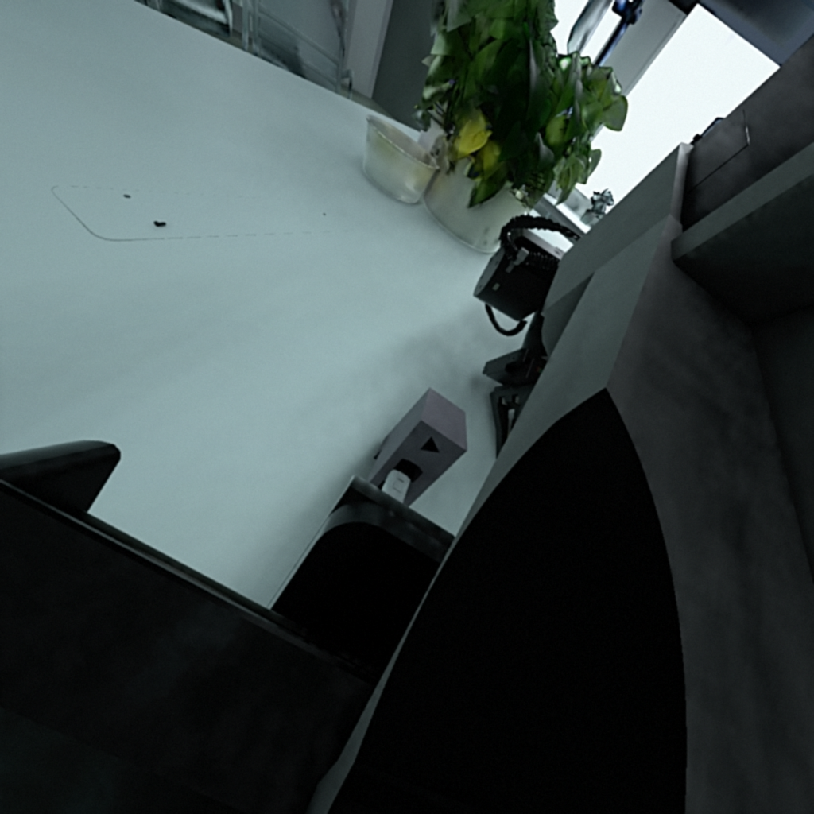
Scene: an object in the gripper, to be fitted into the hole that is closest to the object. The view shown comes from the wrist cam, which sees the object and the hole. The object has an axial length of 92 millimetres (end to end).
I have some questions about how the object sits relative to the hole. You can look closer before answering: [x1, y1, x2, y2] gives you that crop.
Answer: [330, 430, 430, 530]
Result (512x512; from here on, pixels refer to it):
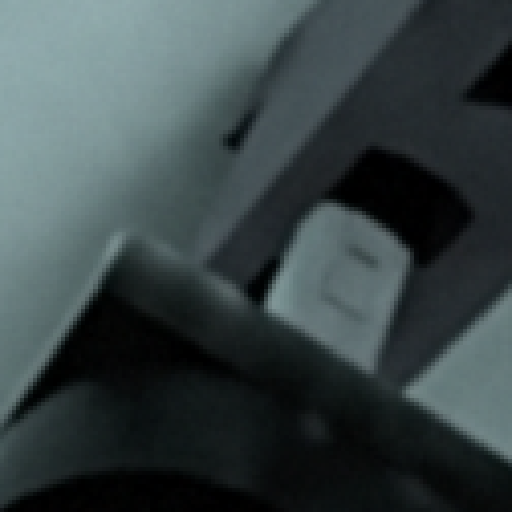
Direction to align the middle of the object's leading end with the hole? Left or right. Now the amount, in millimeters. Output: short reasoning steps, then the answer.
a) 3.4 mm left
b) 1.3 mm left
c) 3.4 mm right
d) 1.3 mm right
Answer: Leading end at (356, 240), hole at (400, 206)
Gap along the axis ≈ 3.6 mm
Pushed straight in, it lands at (364, 217)
Its miss has a component of 32.3 px left
Scale that way ≈ 9.63 px/mm
Offset = 32.3 / 9.63 = 3.4 mm
Final answer: c
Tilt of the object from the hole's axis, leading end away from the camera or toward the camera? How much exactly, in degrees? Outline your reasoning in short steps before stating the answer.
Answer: If it were straight, the object would be seen about 43° from end-on
It's seen about 56° from end-on
Its back end leans 56 - 43 = 13° away from the camera, so its leading end points toward the camera
Final answer: toward, 13°
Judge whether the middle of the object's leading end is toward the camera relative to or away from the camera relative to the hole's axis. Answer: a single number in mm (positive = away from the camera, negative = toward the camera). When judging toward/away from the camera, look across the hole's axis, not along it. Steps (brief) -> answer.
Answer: Leading end at (356, 240), hole at (400, 206)
Gap along the axis ≈ 3.6 mm
Pushed straight in, it lands at (364, 217)
Its miss has a component of 21.2 px away from the camera
Scale that way ≈ 7.38 px/mm
Offset = 21.2 / 7.38 = 2.9 mm
Final answer: 2.9
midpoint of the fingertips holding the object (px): (292, 411)
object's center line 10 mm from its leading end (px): (324, 323)
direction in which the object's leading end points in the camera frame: [0.29, -0.58, 0.76]
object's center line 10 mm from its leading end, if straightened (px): (334, 312)
